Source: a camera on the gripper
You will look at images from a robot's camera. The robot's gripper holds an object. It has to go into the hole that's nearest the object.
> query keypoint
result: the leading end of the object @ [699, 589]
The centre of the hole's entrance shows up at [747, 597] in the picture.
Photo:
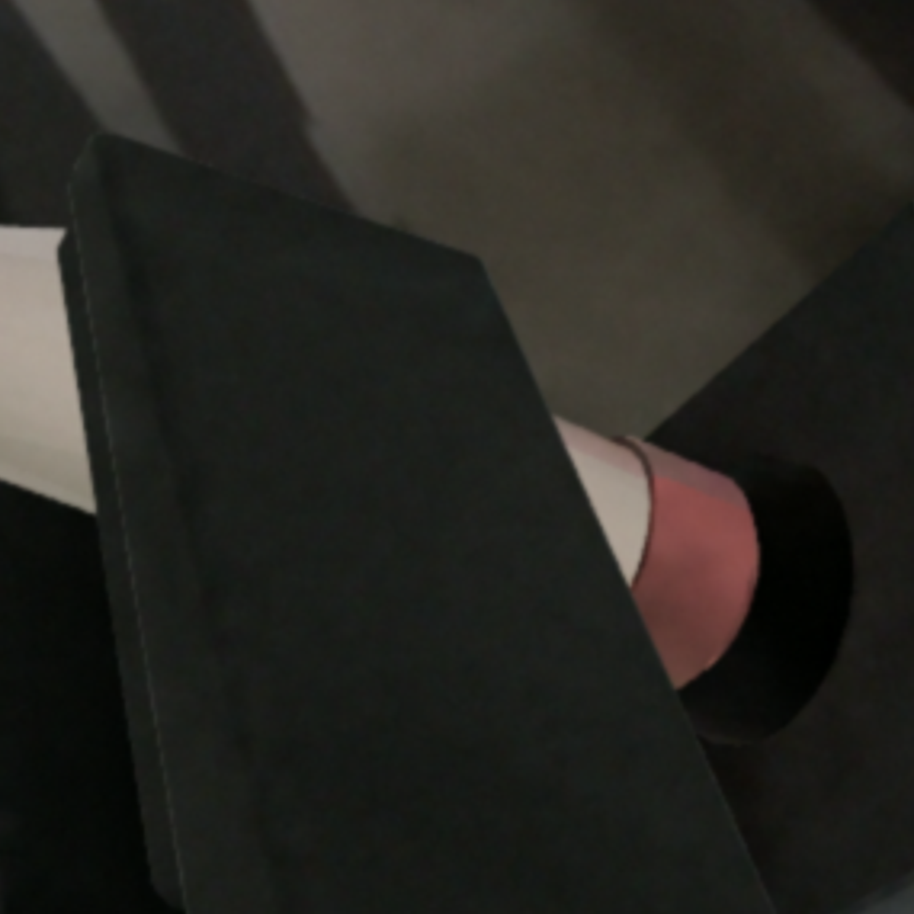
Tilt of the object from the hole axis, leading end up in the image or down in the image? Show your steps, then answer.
Leading end at [699, 589]
30 mm back along its center line: [285, 442]
If it were straight, that would be at [289, 494]
The difference has a component of 50.5 px up in the image
At about 17.53 px/mm, that's 50.5 / 17.53 = 2.9 mm
Its rear end leans asin(2.9 / 30) = 6° that way, so its leading end points down in the image
Final answer: down

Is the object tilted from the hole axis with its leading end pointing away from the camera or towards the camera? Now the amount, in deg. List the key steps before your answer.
If it were straight, the object would be seen about 52° from end-on
It's seen about 57° from end-on
Its rear end leans 57 - 52 = 5° away from the camera, so its leading end points towards the camera
Final answer: towards, 5°

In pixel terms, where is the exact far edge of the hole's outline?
[659, 576]

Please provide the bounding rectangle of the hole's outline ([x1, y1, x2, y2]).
[653, 450, 853, 746]

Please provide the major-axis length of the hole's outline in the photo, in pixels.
300 px

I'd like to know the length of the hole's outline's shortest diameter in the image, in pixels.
193 px

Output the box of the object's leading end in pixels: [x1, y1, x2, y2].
[631, 480, 773, 699]

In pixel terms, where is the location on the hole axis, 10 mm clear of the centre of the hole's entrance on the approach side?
[626, 569]

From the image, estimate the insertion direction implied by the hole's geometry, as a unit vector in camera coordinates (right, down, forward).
[0.83, 0.18, 0.53]

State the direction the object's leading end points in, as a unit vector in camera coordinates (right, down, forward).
[0.85, 0.28, 0.45]

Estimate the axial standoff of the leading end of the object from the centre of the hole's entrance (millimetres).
3.8 mm

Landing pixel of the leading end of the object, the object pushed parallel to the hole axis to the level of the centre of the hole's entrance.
[744, 599]
